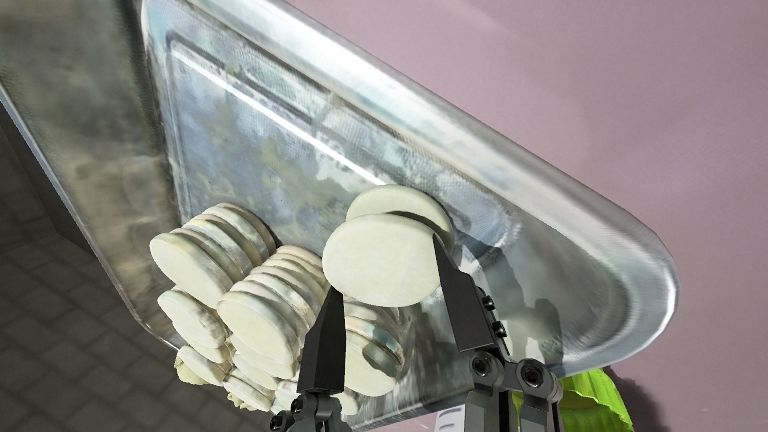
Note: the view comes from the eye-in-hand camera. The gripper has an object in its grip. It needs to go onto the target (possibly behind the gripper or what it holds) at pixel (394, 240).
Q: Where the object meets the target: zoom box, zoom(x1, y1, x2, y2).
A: zoom(240, 140, 460, 360)
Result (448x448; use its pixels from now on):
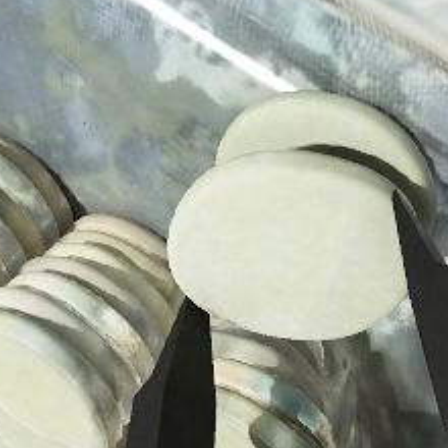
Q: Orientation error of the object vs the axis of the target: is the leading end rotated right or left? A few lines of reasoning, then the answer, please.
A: Leading end at [294, 245]
10 mm back along its center line: [292, 270]
If it were straight, that would be at [283, 268]
The difference has a component of 9.1 px right
At about 3.44 px/mm, that's 9.1 / 3.44 = 2.6 mm
Its tail end leans asin(2.6 / 10) = 15° that way, so its leading end points left
Answer: left
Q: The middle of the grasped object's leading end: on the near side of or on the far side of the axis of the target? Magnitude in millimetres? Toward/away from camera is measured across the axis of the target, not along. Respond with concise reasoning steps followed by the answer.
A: Leading end at [294, 245], target at [313, 205]
Gap along the axis ≈ 14.8 mm
Pushed straight on, it lands at [309, 216]
Its miss has a component of 12.1 px to the far side
Scale that way ≈ 2.24 px/mm
Offset = 12.1 / 2.24 = 5.4 mm
Answer: 5.4 mm to the far side
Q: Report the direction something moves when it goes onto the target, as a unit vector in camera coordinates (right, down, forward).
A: [0.33, -0.51, 0.79]
